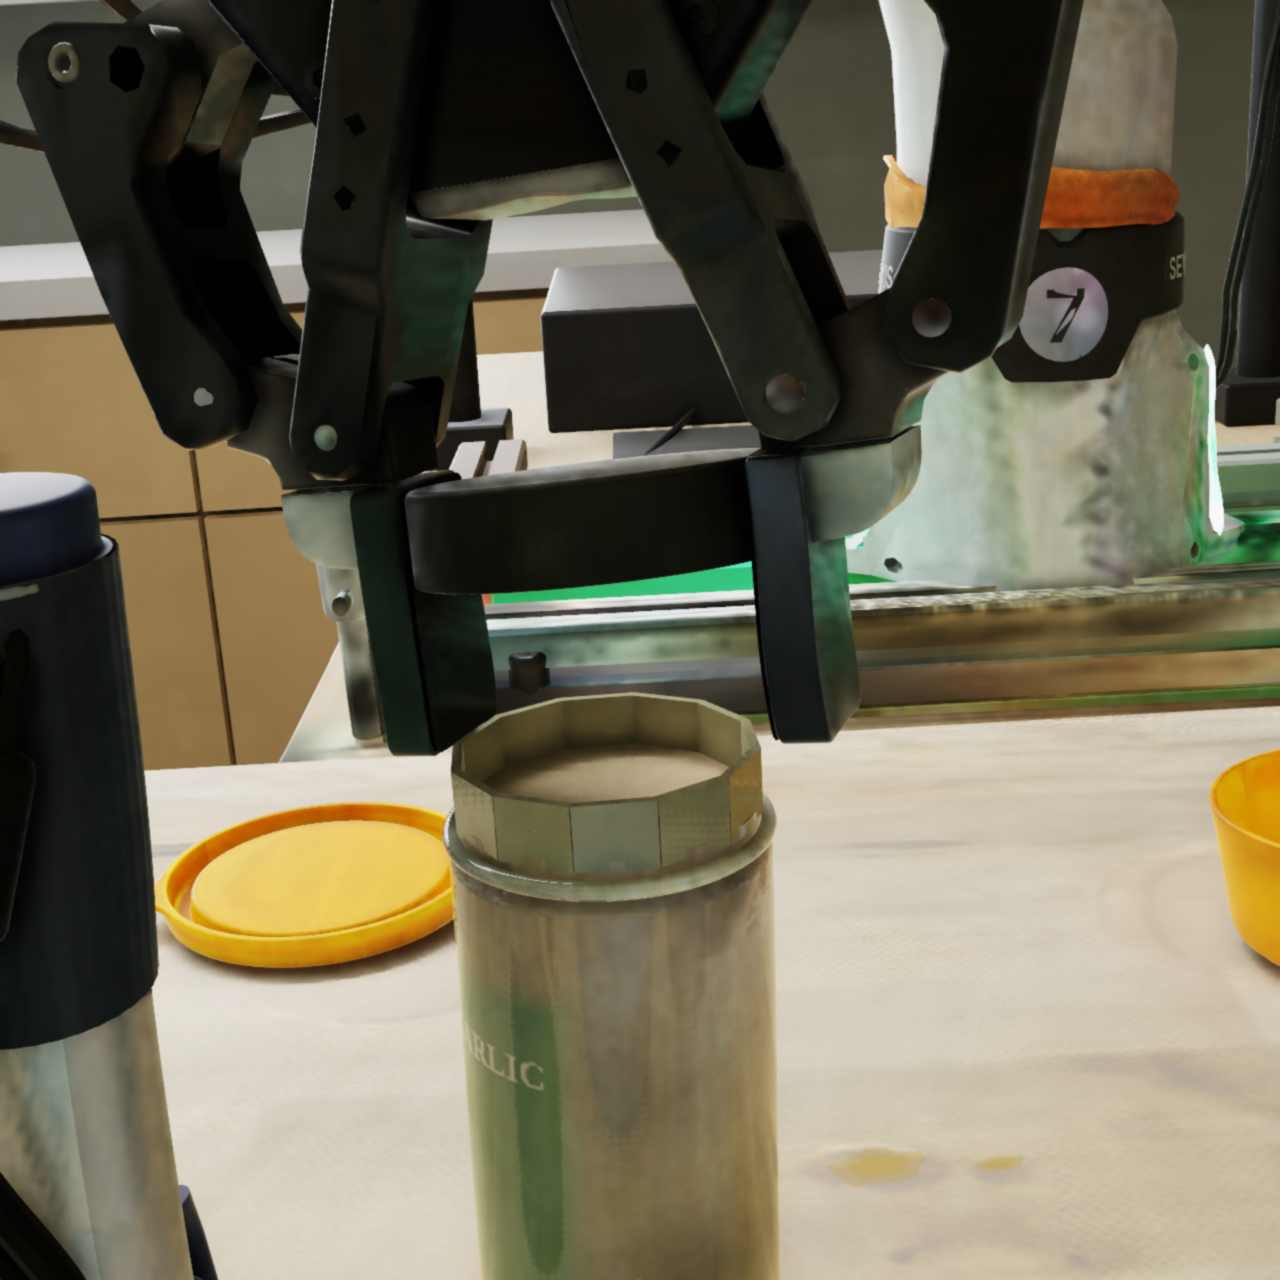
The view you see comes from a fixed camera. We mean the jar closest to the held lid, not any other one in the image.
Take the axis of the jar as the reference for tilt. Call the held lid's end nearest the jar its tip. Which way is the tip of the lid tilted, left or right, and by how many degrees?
Right, 4 degrees

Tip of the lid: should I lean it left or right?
Left.

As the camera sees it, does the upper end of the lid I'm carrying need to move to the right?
Yes

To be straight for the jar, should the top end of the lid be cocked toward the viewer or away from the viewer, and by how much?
Toward the viewer, 10°

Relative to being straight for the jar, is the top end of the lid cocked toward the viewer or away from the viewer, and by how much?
Away from the viewer, 10°

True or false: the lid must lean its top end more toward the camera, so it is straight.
True

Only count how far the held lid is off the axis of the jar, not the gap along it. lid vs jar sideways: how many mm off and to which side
1.4 mm, right

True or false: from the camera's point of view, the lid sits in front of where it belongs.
True
